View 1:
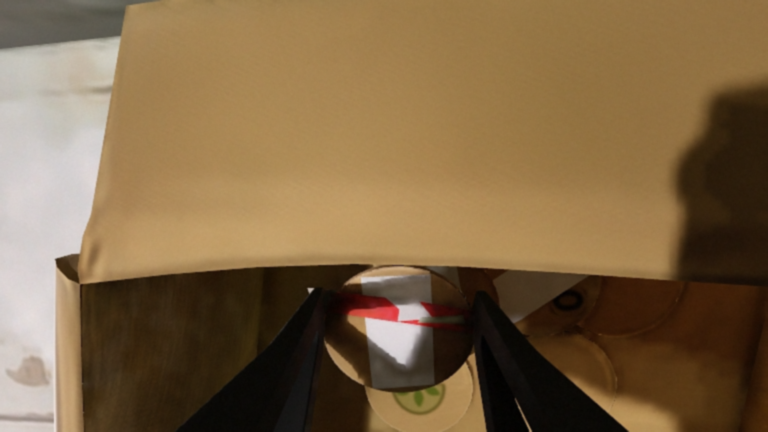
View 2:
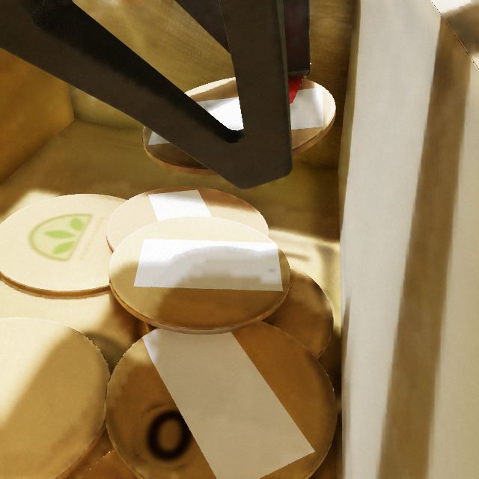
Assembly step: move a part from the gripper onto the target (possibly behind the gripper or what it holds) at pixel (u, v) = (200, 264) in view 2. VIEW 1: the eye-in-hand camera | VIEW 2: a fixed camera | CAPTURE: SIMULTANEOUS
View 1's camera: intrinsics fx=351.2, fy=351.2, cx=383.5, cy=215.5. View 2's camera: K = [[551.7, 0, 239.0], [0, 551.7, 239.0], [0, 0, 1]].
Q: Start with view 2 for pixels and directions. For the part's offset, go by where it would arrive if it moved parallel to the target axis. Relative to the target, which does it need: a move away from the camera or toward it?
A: toward
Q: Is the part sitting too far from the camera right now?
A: Yes
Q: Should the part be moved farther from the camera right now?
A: No
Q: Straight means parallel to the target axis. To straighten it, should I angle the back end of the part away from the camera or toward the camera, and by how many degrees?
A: Away from the camera, 4 degrees
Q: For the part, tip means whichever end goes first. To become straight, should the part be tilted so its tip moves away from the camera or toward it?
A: It should be tilted so its tip moves toward the camera.
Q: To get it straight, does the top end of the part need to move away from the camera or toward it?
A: Away
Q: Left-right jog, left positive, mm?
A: 8.3 mm
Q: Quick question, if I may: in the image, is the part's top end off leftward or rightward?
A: It is off 14° leftward.
